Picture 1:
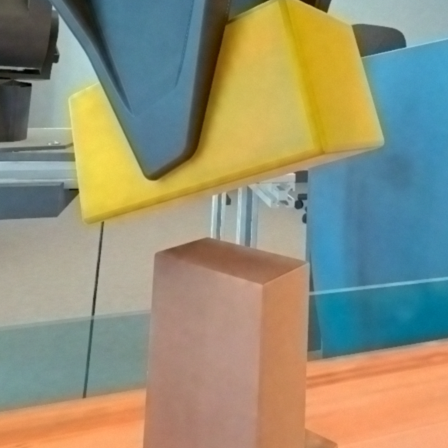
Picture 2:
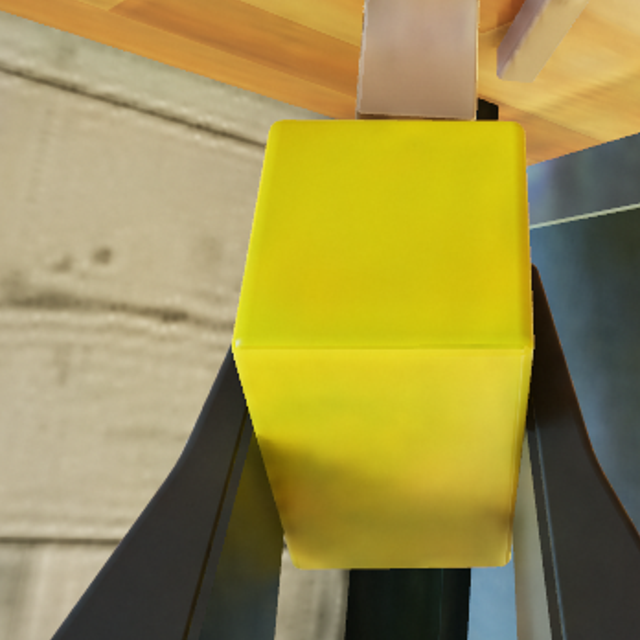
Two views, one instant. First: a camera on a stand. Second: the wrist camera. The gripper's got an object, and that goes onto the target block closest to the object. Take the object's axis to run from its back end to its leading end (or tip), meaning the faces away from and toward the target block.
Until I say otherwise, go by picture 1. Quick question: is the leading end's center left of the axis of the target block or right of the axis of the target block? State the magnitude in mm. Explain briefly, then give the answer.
Leading end at (235, 185), target block at (232, 256)
Gap along the axis ≈ 14.3 mm
Pushed straight on, it lands at (232, 256)
Its miss has a component of 0.5 px left
Scale that way ≈ 4.93 px/mm
Offset = 0.5 / 4.93 = 0.1 mm
So: left, 0.1 mm

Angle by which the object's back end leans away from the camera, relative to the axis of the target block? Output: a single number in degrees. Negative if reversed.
12

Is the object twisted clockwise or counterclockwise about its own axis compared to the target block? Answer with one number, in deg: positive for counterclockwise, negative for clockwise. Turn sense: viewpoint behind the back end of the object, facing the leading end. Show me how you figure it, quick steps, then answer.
Across its leading end, its midline runs from (136, 214) to (361, 148)
Matched to the target block, that would run from (144, 212) to (356, 149)
So it's rolled about 4° counterclockwise
So: 4

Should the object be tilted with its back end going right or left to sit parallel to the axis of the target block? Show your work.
Leading end at (235, 185)
20 mm back along its center line: (217, 94)
If it were straight, that would be at (239, 90)
The difference has a component of 22.7 px left
At about 4.72 px/mm, that's 22.7 / 4.72 = 4.8 mm
Its back end leans asin(4.8 / 20) = 14° that way, so its leading end points right
So: right
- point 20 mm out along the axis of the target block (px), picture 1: (237, 158)
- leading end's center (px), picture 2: (405, 260)
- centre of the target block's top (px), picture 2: (412, 156)
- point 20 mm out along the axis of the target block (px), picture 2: (405, 303)
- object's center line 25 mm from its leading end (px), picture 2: (395, 449)
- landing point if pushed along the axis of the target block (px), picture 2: (410, 156)
